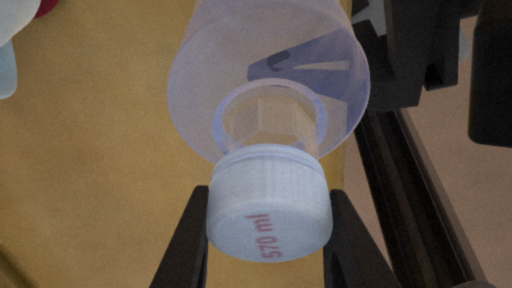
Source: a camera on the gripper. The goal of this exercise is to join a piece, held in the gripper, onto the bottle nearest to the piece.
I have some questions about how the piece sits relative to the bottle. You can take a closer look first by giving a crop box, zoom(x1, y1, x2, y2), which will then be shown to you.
zoom(180, 80, 350, 250)
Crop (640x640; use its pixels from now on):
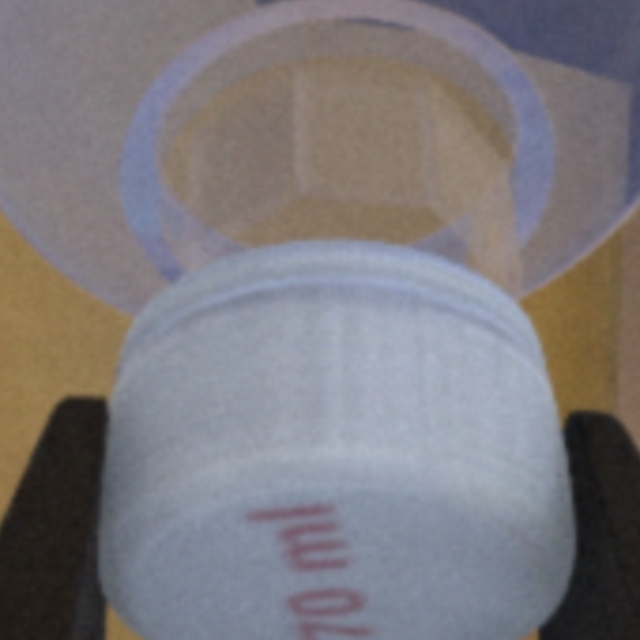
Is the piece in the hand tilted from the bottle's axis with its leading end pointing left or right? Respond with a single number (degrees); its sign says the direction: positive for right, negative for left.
0
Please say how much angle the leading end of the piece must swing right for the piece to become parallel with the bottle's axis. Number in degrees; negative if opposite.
0
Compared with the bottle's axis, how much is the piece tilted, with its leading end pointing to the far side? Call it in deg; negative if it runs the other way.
-8
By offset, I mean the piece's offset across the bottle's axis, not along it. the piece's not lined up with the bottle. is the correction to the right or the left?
to the right
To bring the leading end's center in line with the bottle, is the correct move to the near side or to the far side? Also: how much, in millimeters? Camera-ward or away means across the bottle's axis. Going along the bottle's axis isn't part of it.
2 mm to the near side
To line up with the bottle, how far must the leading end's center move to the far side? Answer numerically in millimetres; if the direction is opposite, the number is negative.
-2
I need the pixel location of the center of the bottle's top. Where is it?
[344, 318]
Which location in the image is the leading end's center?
[330, 372]
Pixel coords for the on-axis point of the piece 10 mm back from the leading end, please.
[332, 486]
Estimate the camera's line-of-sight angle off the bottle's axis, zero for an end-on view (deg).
44
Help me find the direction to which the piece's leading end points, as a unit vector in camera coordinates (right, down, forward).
[0.00, -0.76, 0.65]
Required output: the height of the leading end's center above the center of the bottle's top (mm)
4
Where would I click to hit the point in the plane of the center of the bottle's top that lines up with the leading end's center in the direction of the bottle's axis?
[329, 338]
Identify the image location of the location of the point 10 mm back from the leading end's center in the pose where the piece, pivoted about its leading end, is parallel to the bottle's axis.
[332, 474]
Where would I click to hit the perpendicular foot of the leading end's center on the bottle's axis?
[345, 352]
